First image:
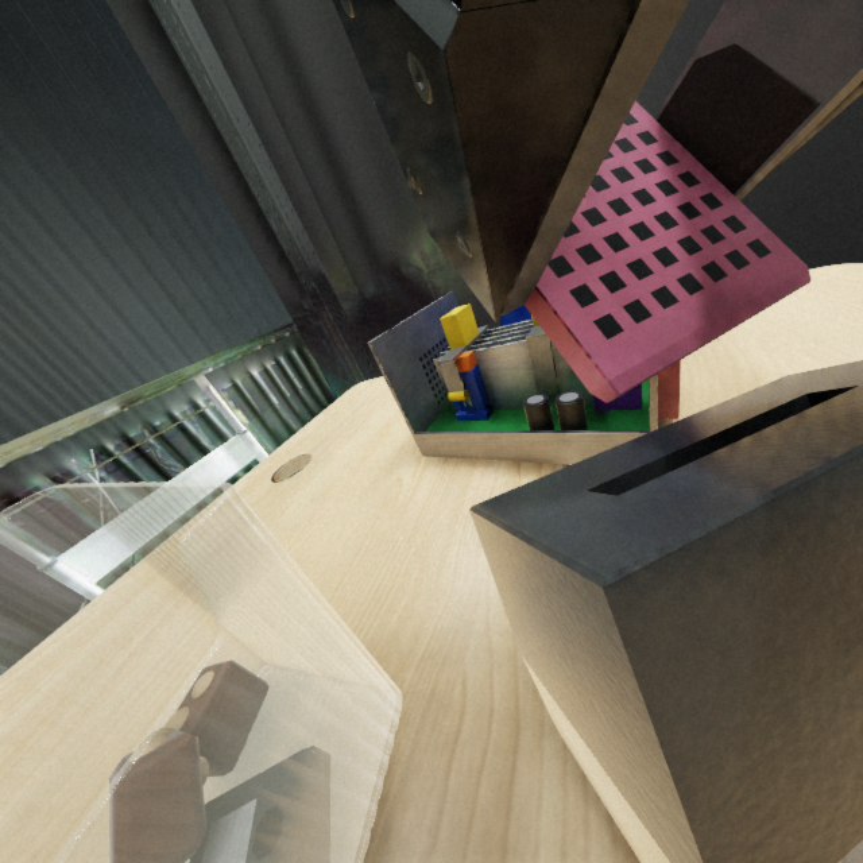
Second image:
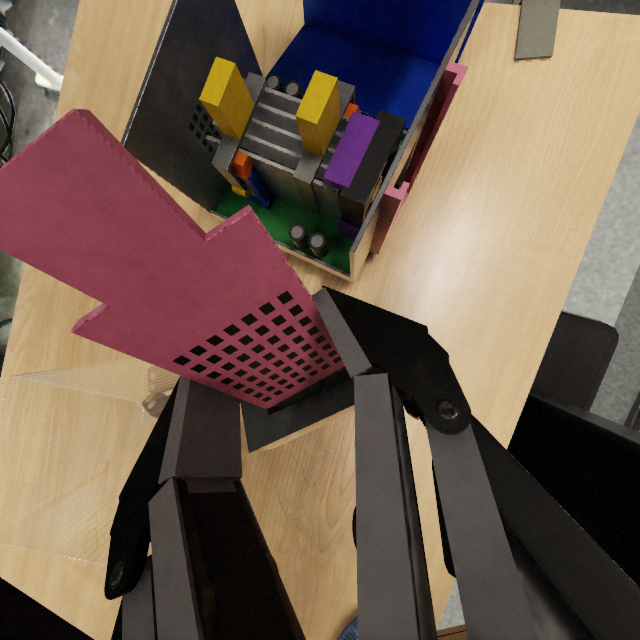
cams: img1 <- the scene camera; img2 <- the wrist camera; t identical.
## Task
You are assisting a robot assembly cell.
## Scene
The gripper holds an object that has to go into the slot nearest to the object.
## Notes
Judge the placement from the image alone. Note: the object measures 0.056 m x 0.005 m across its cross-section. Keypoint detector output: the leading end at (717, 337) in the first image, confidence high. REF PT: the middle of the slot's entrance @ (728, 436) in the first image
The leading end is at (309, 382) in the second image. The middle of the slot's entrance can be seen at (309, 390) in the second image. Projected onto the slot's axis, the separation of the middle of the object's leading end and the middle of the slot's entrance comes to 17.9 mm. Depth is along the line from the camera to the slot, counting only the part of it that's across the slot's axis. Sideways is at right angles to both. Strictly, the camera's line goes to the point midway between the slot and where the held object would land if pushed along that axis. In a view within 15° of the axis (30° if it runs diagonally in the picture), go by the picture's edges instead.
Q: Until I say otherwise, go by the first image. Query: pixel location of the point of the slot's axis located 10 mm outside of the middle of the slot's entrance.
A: (708, 385)
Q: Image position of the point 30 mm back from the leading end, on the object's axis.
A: (617, 225)
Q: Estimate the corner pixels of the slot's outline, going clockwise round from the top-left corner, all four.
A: (585, 490), (807, 393), (860, 385), (617, 495)
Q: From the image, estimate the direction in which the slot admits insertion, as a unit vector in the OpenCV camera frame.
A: [0.34, 0.94, -0.02]
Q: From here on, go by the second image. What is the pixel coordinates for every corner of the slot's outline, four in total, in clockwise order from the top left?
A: (265, 404), (348, 365), (353, 376), (268, 415)
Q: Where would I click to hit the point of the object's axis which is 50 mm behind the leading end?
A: (251, 339)
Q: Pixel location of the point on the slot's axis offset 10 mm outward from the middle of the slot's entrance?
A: (305, 387)
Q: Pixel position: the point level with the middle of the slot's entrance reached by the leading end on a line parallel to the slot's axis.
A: (316, 388)
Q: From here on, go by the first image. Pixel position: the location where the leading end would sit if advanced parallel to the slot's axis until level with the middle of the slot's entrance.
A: (752, 427)
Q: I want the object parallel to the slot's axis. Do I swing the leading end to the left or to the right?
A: left
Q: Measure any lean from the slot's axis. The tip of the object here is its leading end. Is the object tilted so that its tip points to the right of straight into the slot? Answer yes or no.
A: yes
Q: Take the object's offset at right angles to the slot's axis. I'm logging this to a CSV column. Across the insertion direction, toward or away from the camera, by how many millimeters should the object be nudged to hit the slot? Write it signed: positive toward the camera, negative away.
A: 3.4
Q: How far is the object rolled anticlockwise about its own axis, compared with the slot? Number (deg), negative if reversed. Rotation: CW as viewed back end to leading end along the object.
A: 1
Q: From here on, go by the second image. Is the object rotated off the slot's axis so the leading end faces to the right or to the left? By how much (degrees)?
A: right, 13°
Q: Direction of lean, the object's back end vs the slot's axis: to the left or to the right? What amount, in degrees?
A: left, 13°
